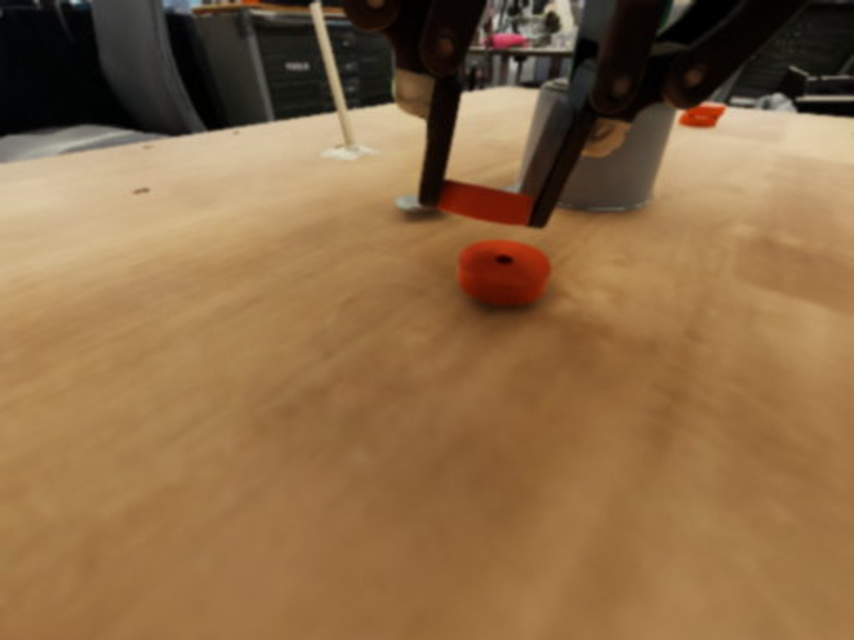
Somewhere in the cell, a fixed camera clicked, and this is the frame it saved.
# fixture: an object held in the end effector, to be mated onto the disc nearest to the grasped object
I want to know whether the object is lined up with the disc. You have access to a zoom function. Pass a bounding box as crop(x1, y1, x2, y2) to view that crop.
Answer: crop(400, 100, 660, 360)
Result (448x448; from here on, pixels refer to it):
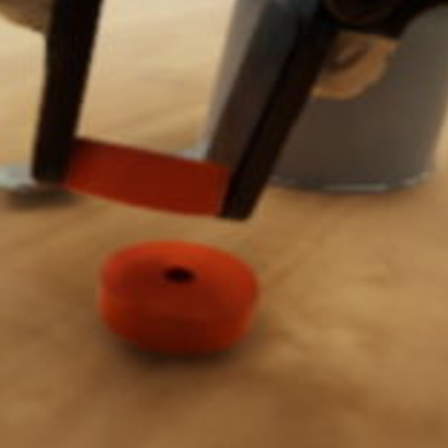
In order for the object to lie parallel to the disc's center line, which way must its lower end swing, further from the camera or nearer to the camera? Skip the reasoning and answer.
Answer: further
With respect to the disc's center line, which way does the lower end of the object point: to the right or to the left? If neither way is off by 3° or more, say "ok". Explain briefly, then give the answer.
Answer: Lower end at [134, 200]
10 mm back along its center line: [146, 150]
If it were straight, that would be at [139, 152]
The difference has a component of 5.9 px to the right
At about 4.9 px/mm, that's 5.9 / 4.9 = 1.2 mm
Its top leans asin(1.2 / 10) = 7° that way, so its lower end points to the left
So: left
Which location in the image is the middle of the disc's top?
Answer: [178, 274]
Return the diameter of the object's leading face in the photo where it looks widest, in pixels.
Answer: 172 px
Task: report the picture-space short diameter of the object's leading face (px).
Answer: 13 px
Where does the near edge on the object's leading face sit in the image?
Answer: [133, 207]
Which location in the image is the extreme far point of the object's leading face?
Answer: [135, 194]
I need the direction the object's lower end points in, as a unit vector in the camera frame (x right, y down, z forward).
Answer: [-0.18, 0.91, 0.37]
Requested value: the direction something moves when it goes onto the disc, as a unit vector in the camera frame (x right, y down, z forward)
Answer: [0.00, 0.77, 0.63]
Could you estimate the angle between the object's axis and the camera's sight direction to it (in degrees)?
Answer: 86°
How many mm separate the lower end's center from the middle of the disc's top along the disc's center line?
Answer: 17.5 mm
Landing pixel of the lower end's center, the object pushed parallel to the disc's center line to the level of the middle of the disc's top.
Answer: [127, 272]
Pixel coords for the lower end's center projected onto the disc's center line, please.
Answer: [190, 201]
